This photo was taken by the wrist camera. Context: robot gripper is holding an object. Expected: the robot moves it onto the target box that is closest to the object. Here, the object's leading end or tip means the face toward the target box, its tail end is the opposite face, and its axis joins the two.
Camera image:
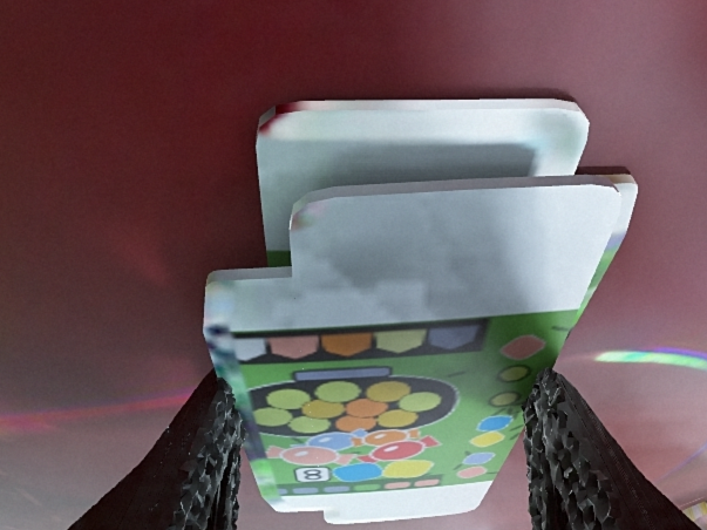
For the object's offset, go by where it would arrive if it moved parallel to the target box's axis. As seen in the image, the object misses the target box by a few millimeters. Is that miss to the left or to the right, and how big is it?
To the left, 11 mm
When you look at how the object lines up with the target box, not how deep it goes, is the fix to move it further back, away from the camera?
No
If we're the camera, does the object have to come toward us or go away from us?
toward us
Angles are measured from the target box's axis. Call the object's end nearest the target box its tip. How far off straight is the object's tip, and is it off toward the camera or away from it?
3°, away from the camera
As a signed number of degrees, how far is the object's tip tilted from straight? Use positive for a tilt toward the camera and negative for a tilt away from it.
-3°
